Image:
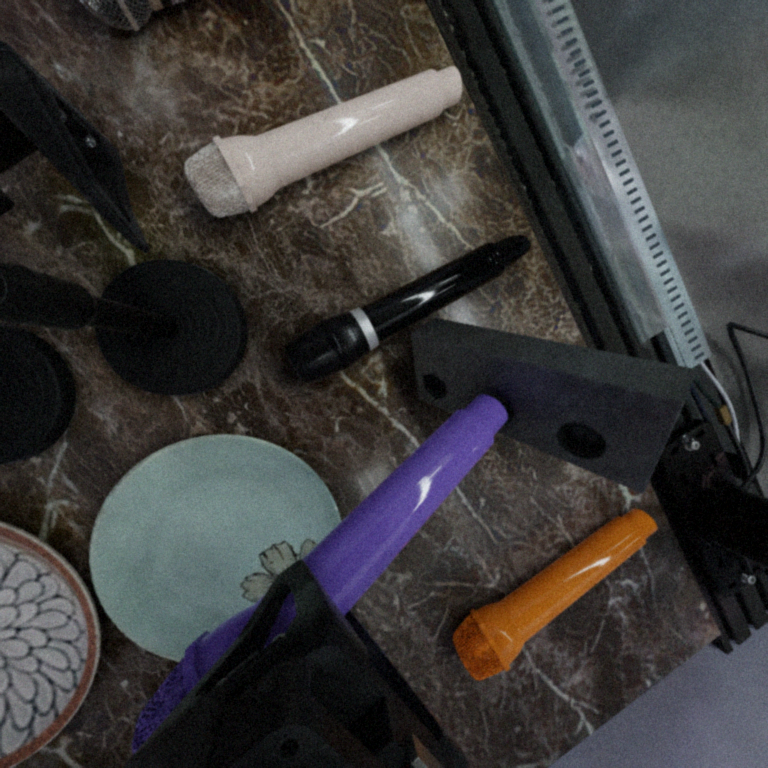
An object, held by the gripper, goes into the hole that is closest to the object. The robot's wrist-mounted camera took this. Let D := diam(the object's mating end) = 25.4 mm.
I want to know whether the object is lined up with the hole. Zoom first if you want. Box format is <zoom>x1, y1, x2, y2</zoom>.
<zoom>380, 360, 550, 530</zoom>
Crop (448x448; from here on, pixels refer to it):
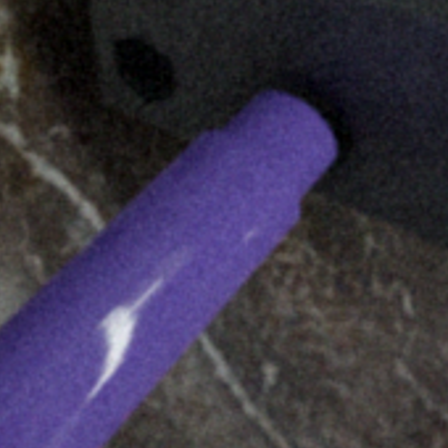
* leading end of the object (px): [295, 127]
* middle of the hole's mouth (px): [305, 129]
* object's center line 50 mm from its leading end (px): [171, 257]
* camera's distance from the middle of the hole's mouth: 23.7 cm
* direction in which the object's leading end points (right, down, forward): [0.72, -0.59, 0.37]
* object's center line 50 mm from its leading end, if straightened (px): [182, 239]
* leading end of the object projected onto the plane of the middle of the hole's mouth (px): [306, 115]
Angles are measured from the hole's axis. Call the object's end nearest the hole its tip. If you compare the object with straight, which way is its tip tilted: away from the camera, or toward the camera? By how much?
Toward the camera, 12 degrees
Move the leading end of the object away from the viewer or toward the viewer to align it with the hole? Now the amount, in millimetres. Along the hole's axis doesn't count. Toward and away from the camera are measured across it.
away, 4.4 mm
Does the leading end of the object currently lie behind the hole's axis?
no
